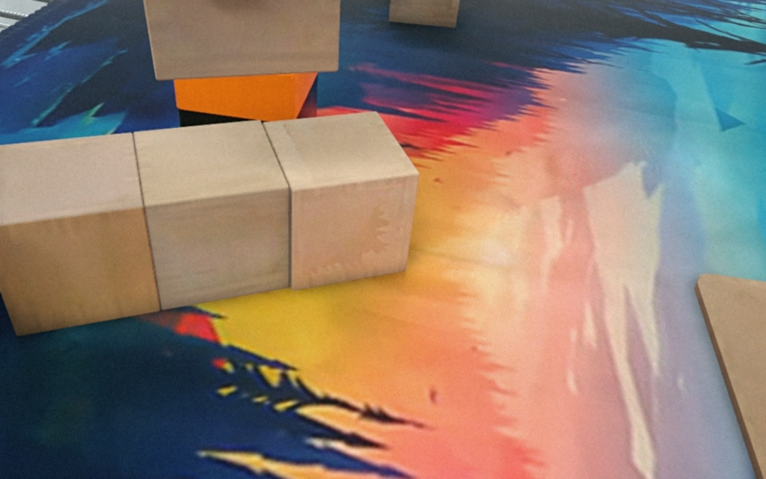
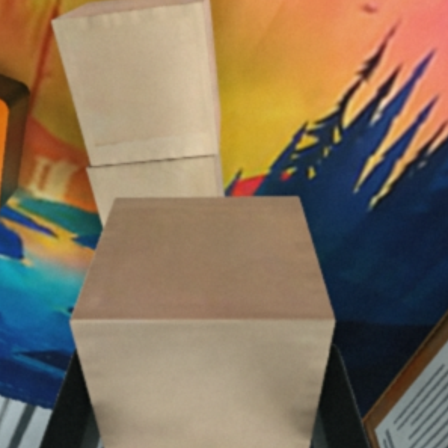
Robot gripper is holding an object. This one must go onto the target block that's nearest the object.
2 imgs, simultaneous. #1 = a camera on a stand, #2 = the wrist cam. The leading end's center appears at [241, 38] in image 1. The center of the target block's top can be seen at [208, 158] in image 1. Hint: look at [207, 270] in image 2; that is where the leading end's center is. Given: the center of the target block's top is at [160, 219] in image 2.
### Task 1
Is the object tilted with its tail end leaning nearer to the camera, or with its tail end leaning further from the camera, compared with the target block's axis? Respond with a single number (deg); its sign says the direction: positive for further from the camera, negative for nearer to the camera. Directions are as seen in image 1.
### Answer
-1

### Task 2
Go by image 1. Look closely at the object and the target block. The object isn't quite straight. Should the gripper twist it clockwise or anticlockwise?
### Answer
anticlockwise

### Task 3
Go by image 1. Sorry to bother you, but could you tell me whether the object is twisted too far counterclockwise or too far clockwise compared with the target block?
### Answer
Clockwise

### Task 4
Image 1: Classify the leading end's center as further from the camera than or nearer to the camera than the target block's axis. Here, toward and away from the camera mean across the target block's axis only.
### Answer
Nearer

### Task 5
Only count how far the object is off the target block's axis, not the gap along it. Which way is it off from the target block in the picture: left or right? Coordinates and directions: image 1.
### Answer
Right

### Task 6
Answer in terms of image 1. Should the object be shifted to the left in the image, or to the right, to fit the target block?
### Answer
It should be shifted to the left.

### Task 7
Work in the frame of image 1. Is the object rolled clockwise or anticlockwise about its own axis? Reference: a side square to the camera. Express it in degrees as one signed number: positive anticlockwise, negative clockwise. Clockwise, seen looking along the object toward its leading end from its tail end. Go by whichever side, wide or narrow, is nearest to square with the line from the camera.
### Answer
4

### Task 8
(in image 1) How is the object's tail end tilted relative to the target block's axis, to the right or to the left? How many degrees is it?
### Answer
1 degree left
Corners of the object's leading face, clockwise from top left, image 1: [156, 9], [309, 4], [338, 72], [156, 81]
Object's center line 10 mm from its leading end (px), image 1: [239, 11]
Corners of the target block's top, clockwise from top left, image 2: [84, 168], [214, 155], [226, 265], [115, 273]
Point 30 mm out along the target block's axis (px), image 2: [152, 253]
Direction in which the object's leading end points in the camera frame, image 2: [0.01, -0.62, 0.78]
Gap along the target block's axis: 65 mm
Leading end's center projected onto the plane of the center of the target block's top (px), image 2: [212, 190]
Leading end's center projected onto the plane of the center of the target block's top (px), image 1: [248, 188]

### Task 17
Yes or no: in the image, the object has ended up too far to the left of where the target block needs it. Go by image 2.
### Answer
No

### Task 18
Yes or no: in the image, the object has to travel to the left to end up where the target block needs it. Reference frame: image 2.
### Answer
Yes
